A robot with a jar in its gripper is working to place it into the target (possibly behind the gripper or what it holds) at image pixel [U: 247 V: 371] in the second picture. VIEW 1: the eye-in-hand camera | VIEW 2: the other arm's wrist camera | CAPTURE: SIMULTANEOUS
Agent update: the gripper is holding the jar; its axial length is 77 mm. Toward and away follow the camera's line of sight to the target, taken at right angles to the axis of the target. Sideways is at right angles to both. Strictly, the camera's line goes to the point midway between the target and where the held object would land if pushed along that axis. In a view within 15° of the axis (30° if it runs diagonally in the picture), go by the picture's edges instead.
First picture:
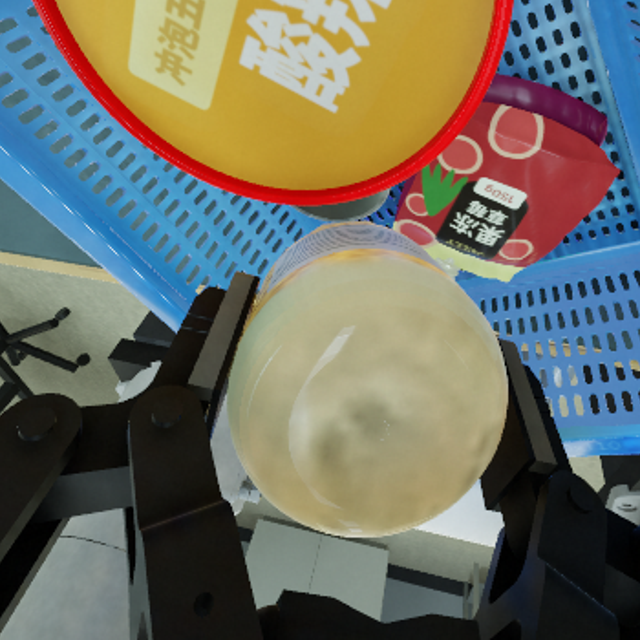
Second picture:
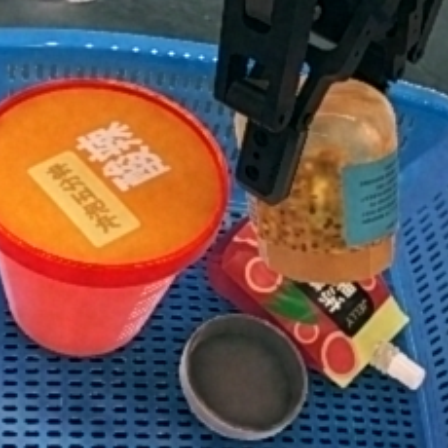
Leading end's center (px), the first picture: (351, 302)
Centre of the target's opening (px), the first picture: (325, 171)
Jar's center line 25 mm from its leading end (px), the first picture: (356, 329)
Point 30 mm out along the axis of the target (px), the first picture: (309, 207)
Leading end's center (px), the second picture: (326, 250)
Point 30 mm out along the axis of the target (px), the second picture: (265, 346)
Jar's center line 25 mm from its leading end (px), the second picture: (323, 200)
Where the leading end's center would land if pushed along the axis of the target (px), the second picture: (271, 329)
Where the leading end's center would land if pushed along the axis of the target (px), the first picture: (385, 181)
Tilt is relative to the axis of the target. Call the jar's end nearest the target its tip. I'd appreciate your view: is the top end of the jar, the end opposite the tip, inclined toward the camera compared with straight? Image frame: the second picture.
No
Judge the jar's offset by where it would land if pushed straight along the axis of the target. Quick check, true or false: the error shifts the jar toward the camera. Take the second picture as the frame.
False
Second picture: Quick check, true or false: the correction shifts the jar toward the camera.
True
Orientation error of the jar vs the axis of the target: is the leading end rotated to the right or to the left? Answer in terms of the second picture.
Right
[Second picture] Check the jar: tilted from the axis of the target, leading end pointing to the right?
Yes
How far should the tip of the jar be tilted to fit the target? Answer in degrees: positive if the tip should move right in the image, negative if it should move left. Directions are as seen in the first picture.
+6°
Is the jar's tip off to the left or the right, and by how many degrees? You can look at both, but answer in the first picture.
The left, 6°
